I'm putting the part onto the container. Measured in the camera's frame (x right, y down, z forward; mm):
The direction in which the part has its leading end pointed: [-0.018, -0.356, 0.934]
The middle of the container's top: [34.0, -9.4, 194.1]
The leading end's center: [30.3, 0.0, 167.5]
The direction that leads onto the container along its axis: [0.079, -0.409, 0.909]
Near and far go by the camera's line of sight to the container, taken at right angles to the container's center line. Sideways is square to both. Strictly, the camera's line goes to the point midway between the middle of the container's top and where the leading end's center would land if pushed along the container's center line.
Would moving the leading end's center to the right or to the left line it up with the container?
right
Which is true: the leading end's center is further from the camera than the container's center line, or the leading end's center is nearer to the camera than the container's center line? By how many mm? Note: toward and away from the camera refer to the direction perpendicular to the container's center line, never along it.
2.6 mm nearer
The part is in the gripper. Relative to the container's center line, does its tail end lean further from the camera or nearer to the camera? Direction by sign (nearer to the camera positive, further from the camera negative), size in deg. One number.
2
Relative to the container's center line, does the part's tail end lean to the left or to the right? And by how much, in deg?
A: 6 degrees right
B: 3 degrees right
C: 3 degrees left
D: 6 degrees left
A
